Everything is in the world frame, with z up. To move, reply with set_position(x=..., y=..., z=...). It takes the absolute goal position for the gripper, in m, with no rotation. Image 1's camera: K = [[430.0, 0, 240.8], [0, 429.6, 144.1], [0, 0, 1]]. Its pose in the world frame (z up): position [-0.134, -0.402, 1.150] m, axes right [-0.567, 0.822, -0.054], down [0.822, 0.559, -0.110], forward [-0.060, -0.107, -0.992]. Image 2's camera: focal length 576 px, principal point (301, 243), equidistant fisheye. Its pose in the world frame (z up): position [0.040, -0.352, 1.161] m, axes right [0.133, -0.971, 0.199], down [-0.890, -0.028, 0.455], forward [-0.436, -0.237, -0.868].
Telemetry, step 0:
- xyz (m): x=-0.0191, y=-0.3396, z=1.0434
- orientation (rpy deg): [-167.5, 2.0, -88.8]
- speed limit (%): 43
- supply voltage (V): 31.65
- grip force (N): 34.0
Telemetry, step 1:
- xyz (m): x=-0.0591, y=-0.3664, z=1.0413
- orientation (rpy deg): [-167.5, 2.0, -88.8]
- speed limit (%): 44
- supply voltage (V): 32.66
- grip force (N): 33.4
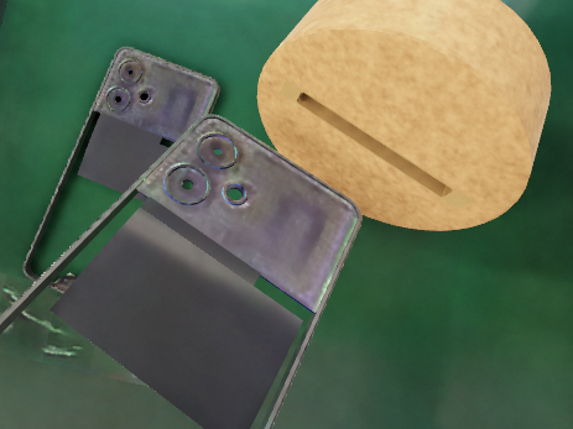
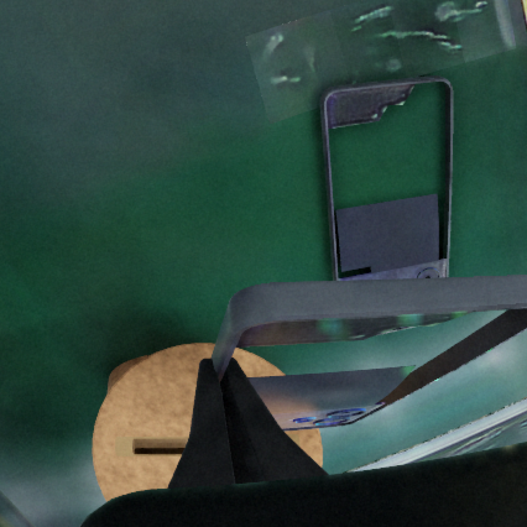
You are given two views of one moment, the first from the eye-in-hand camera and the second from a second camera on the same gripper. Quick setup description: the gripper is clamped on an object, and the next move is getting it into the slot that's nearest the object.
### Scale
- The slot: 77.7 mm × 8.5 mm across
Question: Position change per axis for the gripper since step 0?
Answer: x=-0.0400, y=-0.0268, z=-0.0021
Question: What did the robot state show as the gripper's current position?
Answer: x=-0.0591, y=-0.3664, z=1.0413
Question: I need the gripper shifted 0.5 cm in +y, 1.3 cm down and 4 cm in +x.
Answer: set_position(x=-0.0191, y=-0.3614, z=1.0283)
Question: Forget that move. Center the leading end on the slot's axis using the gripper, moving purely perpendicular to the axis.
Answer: set_position(x=-0.0591, y=-0.3384, z=1.0414)
